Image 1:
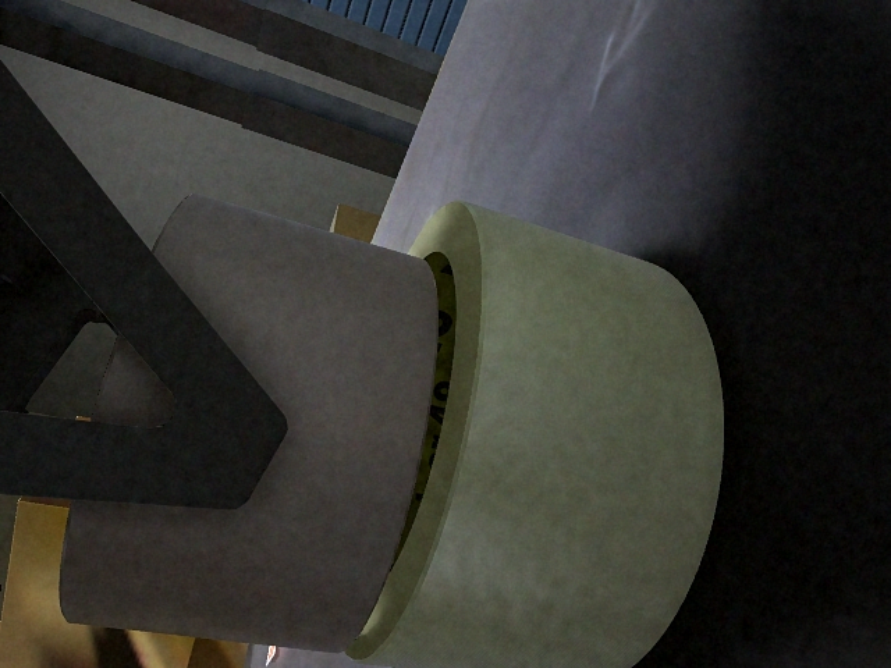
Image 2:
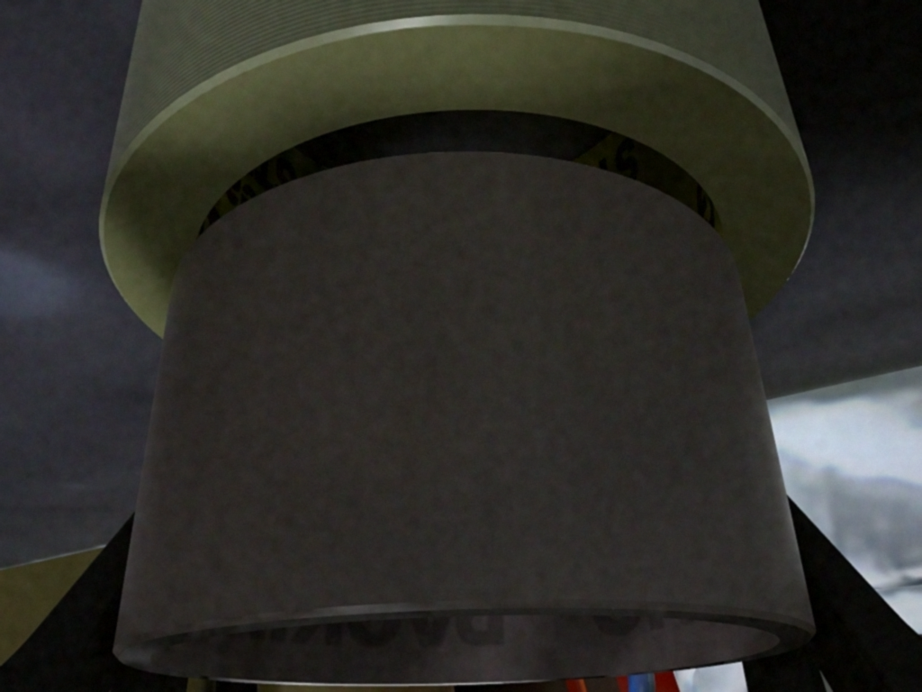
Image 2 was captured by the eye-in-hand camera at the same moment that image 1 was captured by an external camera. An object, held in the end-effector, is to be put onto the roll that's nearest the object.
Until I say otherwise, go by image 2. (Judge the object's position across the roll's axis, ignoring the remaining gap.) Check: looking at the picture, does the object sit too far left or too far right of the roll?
Too far left

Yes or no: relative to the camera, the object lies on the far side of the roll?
Yes

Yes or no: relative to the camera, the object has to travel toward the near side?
Yes
